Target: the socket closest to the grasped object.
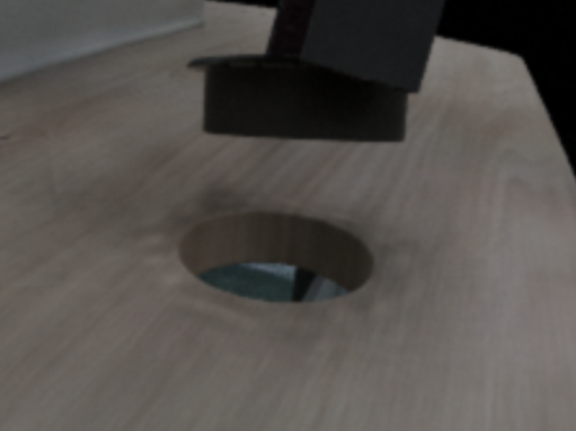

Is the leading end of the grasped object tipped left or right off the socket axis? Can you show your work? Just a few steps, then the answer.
Leading end at (303, 134)
10 mm back along its center line: (306, 87)
If it were straight, that would be at (310, 89)
The difference has a component of 3.8 px left
At about 4.83 px/mm, that's 3.8 / 4.83 = 0.8 mm
Its tail end leans asin(0.8 / 10) = 5° that way, so its leading end points right
So: Right
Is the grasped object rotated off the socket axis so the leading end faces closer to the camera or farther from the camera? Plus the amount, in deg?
14° closer
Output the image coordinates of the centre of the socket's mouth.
(276, 249)
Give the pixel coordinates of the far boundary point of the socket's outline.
(281, 210)
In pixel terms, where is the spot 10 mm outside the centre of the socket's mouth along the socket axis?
(281, 209)
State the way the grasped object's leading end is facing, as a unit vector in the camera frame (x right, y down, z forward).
[-0.06, 0.97, 0.25]
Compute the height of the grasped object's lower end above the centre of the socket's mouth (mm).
27.5
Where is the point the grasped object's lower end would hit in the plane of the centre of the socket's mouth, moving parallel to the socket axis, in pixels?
(288, 250)
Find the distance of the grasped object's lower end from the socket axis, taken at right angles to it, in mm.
2.8
